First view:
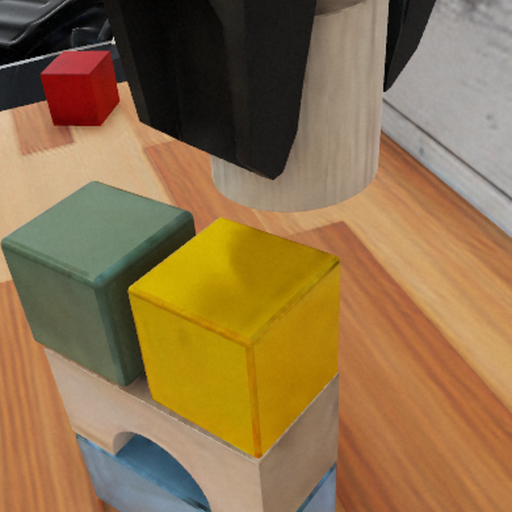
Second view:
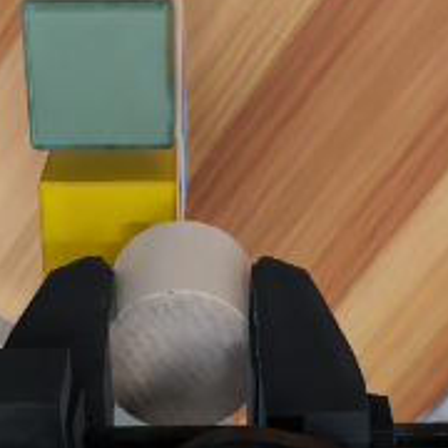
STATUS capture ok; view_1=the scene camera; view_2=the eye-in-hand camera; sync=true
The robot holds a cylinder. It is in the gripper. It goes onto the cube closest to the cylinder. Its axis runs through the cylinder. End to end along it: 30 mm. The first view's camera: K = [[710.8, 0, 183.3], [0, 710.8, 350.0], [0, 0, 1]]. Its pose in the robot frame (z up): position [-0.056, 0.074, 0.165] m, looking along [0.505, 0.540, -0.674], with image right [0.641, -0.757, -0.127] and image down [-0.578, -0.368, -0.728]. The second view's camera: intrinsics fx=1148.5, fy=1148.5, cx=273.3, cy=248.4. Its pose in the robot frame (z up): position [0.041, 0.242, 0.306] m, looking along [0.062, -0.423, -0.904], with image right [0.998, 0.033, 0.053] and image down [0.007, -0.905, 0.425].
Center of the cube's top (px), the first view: (233, 271)
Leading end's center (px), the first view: (293, 169)
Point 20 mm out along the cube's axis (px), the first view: (223, 170)
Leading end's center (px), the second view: (183, 285)
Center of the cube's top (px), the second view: (108, 245)
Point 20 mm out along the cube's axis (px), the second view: (100, 289)
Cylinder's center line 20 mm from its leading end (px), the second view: (182, 335)
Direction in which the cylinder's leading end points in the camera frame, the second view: [-0.06, -0.43, 0.90]
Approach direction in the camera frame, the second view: [-0.05, -0.42, 0.90]
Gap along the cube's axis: 13.0 mm
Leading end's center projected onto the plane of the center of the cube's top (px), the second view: (184, 257)
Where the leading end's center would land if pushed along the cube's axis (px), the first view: (294, 231)
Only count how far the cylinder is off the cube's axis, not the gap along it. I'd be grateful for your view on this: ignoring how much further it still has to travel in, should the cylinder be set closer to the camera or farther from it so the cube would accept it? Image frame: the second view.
closer
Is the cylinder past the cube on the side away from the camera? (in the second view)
Yes
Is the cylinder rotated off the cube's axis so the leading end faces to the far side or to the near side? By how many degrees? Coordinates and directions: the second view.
0°
